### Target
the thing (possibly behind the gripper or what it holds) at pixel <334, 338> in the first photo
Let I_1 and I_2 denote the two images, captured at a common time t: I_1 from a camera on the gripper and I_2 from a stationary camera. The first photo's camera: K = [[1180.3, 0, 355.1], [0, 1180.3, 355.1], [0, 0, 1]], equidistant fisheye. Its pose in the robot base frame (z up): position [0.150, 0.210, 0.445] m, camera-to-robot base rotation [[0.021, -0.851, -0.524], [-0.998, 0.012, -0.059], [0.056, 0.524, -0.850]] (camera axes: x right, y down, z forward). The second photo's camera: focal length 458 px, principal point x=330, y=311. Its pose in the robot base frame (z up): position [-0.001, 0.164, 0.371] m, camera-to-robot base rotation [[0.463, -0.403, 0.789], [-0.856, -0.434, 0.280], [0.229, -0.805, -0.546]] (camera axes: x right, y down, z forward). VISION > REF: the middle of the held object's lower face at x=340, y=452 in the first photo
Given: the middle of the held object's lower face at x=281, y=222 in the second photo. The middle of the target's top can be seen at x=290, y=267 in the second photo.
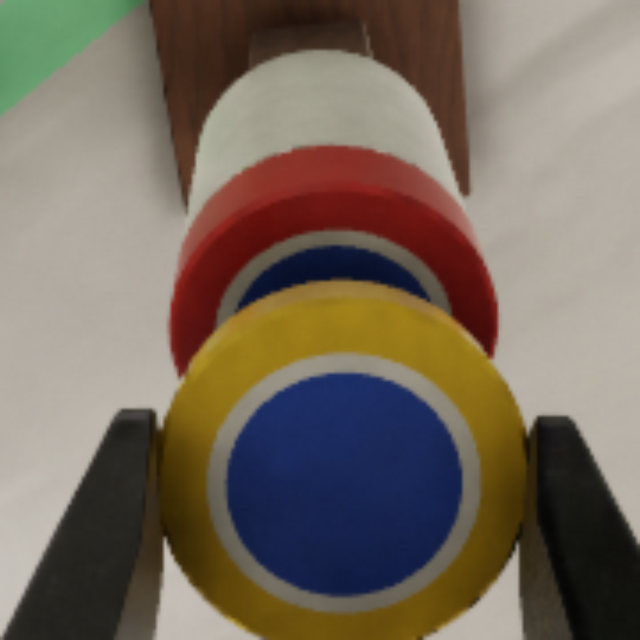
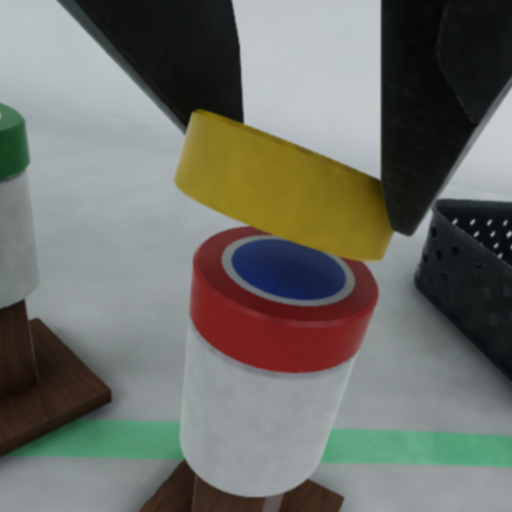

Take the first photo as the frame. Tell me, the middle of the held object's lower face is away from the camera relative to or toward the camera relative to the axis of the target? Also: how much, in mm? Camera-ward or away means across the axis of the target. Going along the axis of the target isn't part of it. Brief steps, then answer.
The first photo: leading end at x=340, y=452, target at x=334, y=338
The second photo: leading end at x=281, y=222, target at x=290, y=267
Let g be the gap along the axis, d the offset away from the first photo's camera, and s the offset to the right in the first photo
s ≈ -0.4 mm
In the first photo it looks 13.2 mm out along the axis: 0.51 g + 0.86 d = 13.2
In the second photo it looks 7.8 mm out along the axis: 0.87 g - 0.45 d - 0.18 s = 7.8
Solving: g = 12.9 mm, d = 7.7 mm
Answer: Away, 7.7 mm

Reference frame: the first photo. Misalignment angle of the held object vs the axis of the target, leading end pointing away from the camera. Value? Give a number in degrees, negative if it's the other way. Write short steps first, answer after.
Leading end at x=340, y=452
10 mm back along its center line: x=343, y=479
If it were straight, that would be at x=344, y=506
The difference has a component of 24.0 px toward the camera
At about 7.23 px/mm, that's 24.0 / 7.23 = 3.3 mm
Its rear end leans asin(3.3 / 10) = 19° that way, so its leading end points away from the camera
Answer: 19
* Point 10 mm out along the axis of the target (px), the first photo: x=338, y=383
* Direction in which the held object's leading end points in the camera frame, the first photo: [-0.04, -0.21, 0.98]
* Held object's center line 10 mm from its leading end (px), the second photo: x=299, y=170
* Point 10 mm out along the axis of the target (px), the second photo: x=299, y=225
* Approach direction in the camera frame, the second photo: [-0.23, 0.81, 0.55]
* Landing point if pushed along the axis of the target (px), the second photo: x=270, y=279
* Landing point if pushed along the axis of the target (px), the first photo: x=335, y=391

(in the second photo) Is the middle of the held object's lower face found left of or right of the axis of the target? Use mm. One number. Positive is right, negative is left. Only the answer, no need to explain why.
-3.4

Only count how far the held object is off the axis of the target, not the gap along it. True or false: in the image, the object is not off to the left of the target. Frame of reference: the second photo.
False
